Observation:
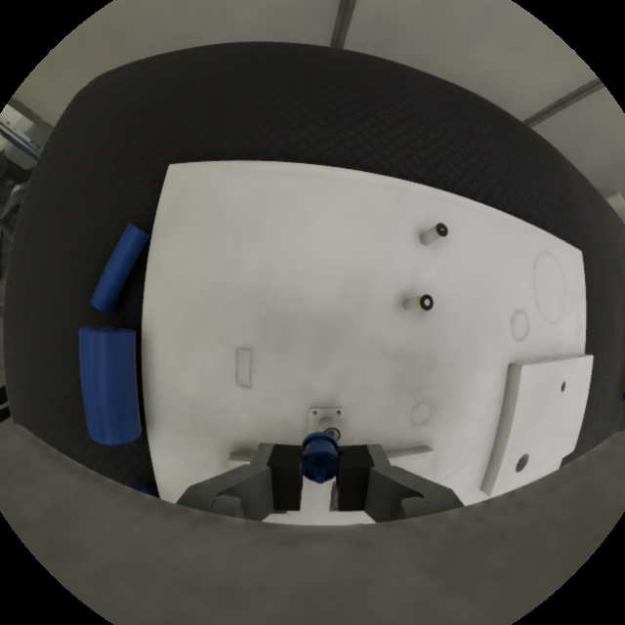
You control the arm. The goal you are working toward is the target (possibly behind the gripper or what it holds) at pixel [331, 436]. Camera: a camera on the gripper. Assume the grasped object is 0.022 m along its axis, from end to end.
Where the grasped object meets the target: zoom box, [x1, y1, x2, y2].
[260, 400, 370, 510]
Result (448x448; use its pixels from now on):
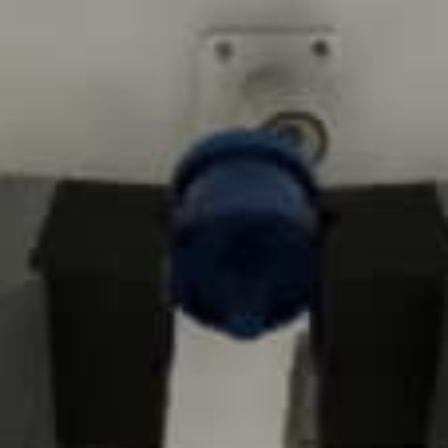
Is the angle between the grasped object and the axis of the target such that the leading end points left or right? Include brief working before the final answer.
Leading end at [244, 192]
20 mm back along its center line: [245, 309]
If it were straight, that would be at [280, 306]
The difference has a component of 34.6 px left
At about 12.7 px/mm, that's 34.6 / 12.7 = 2.7 mm
Its rear end leans asin(2.7 / 20) = 8° that way, so its leading end points right
Answer: Right
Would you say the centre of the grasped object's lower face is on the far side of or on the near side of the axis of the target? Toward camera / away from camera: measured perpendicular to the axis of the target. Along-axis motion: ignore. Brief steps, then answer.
Leading end at [244, 192], target at [291, 146]
Gap along the axis ≈ 17.2 mm
Pushed straight on, it lands at [222, 120]
Its miss has a component of 47.7 px to the near side
Scale that way ≈ 7.75 px/mm
Offset = 47.7 / 7.75 = 6.2 mm
Answer: Near side
